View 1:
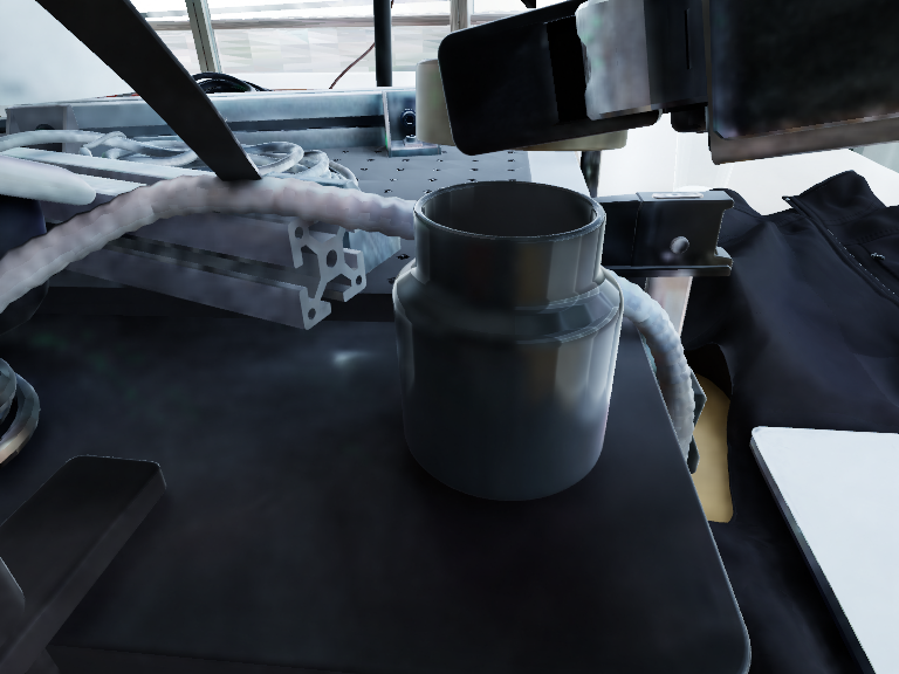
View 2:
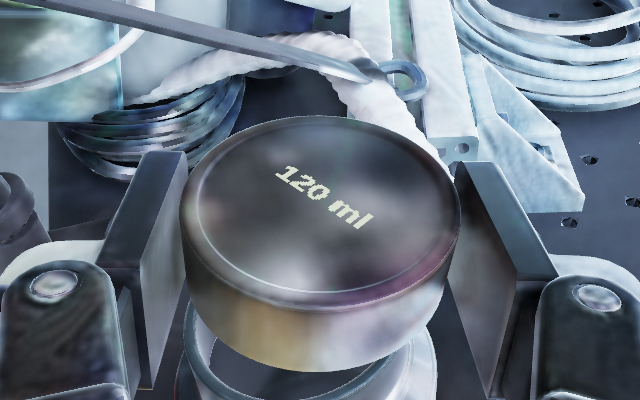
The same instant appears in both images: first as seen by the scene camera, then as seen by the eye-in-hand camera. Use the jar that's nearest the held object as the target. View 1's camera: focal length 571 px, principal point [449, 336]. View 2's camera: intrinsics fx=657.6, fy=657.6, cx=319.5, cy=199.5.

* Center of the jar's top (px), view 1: [507, 204]
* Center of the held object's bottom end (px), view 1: [518, 142]
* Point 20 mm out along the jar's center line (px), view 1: [510, 116]
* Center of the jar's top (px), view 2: [295, 305]
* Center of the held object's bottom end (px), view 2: [317, 261]
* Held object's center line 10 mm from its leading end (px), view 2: [320, 222]
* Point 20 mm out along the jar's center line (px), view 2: [283, 236]
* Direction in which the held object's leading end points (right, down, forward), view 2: [-0.06, 0.75, 0.66]
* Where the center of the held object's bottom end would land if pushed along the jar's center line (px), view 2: [322, 305]
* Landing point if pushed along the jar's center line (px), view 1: [516, 197]
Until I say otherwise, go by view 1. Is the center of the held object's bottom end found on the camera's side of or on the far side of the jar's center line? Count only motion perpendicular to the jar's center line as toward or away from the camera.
Far side
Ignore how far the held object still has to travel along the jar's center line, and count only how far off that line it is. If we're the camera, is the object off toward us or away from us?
away from us
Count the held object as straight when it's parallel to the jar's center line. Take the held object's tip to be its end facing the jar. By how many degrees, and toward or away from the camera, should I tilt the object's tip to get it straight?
8 degrees, away from the camera.
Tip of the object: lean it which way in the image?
Right
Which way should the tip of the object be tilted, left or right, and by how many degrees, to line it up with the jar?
Right, 2 degrees
